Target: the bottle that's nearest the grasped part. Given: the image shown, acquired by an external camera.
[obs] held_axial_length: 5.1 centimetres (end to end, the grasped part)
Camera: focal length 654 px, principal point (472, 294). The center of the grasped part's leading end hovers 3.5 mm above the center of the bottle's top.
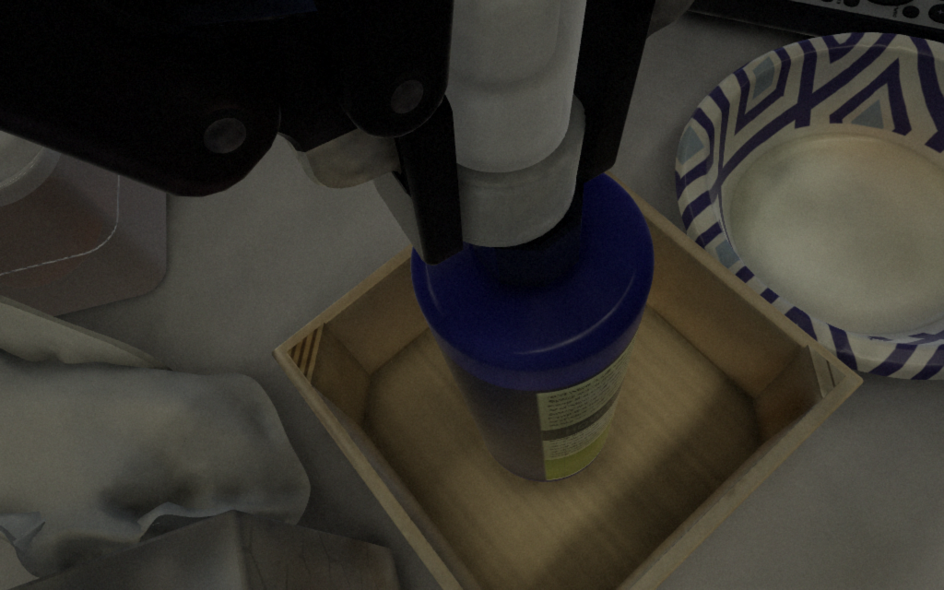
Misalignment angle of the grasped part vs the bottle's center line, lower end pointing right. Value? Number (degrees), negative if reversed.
-5
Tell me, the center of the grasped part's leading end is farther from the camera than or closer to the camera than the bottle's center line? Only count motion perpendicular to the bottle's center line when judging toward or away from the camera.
farther
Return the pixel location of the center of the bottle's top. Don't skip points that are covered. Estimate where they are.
(524, 200)
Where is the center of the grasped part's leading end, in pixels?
(496, 180)
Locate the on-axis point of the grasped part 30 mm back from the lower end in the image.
(497, 49)
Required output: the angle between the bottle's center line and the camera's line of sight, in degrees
33°
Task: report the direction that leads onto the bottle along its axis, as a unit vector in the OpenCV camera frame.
[0.12, 0.42, 0.90]
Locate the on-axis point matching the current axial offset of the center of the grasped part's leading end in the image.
(523, 189)
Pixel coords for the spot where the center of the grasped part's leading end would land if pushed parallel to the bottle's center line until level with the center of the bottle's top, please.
(498, 191)
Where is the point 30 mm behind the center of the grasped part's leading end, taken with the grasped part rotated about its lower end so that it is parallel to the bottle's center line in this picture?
(477, 54)
